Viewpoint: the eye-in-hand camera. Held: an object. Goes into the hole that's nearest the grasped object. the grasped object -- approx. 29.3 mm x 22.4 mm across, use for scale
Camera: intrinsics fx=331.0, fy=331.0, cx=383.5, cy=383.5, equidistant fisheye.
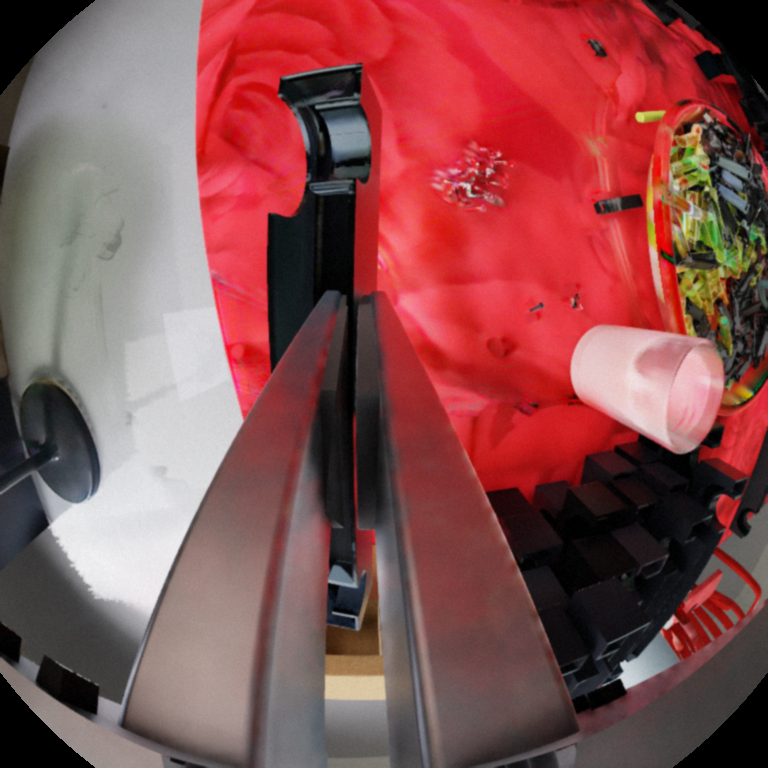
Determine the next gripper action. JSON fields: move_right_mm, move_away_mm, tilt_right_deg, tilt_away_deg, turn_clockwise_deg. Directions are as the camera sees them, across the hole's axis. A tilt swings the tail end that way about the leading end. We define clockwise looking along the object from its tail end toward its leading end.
{"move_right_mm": 2.4, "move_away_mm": -6.7, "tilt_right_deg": 0, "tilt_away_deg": 4, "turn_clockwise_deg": -12}

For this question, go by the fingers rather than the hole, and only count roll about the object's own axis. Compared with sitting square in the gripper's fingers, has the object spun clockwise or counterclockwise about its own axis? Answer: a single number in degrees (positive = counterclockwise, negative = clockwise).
-13.3
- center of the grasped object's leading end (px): (342, 601)
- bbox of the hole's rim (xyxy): [317, 598, 381, 655]
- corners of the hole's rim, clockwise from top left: (323, 598), (378, 599), (381, 655), (317, 654)
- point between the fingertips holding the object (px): (354, 343)
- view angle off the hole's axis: 34.4 deg
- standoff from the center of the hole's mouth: 1.20 cm
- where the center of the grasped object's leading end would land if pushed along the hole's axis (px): (344, 615)
